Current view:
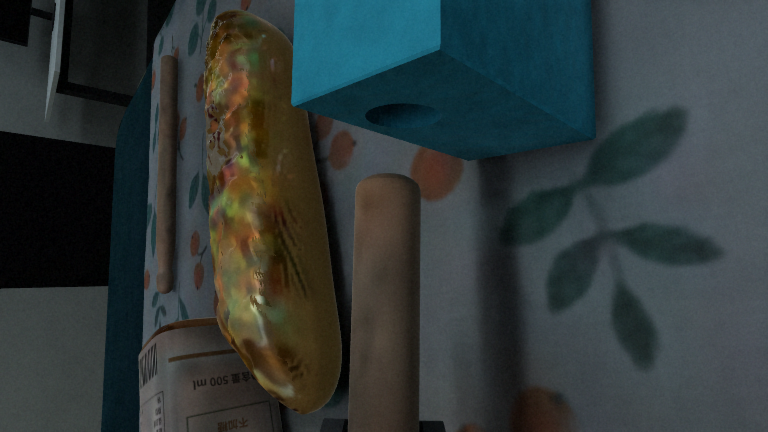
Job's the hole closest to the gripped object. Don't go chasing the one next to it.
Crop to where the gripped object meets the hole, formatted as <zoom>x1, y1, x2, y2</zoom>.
<zoom>260, 40, 610, 390</zoom>
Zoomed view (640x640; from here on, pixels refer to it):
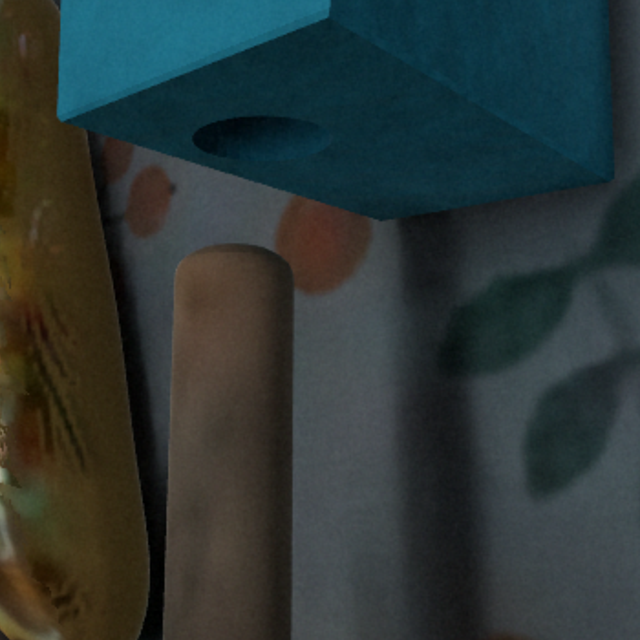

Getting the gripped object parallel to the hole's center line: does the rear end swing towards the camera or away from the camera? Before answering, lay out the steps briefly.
If it were straight, the gripped object would be seen about 79° from end-on
It's seen about 75° from end-on
Its rear end leans 79 - 75 = 4° towards the camera, so its leading end points away from the camera
So: away

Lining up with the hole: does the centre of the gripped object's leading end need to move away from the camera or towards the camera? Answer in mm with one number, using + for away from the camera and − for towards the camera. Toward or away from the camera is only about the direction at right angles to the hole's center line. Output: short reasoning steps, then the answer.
Leading end at x=234, y=246, hole at x=261, y=140
Gap along the axis ≈ 12.0 mm
Pushed straight in, it lands at x=235, y=159
Its miss has a component of 18.7 px away from the camera
Scale that way ≈ 2.4 px/mm
Offset = 18.7 / 2.4 = 7.8 mm
So: -7.8

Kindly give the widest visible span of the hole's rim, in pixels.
140

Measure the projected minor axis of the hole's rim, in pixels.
45

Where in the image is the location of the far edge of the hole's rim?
x=260, y=161

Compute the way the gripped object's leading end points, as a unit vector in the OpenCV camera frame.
[0.02, -0.99, 0.17]

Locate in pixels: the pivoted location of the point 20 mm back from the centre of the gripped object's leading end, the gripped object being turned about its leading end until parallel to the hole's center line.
x=233, y=397
